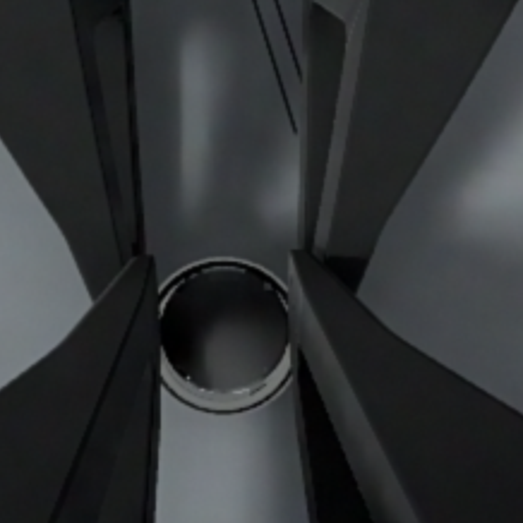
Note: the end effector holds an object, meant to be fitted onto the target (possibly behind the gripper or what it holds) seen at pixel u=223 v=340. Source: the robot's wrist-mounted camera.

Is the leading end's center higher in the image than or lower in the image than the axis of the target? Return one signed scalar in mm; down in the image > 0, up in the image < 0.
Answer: -2.3

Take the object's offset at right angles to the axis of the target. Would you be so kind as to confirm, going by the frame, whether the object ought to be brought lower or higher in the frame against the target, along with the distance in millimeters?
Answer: Lower, 2.3 mm

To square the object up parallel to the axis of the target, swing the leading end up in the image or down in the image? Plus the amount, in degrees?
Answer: Hard to tell from this view: probably between 38° up and 6° up. I'd look again from closer, or from another side.

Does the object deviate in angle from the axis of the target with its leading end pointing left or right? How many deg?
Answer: Can't tell exactly from this view: probably between 6° left and 25° right. I'd look again from closer, or from another side.

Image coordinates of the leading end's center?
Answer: (224, 331)

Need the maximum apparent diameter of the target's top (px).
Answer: 146 px

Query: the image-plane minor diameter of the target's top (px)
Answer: 142 px

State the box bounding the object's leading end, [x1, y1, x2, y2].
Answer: [161, 270, 288, 393]

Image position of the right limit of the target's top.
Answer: (296, 339)

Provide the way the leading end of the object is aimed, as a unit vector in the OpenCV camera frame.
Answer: [0.00, 0.43, 0.90]
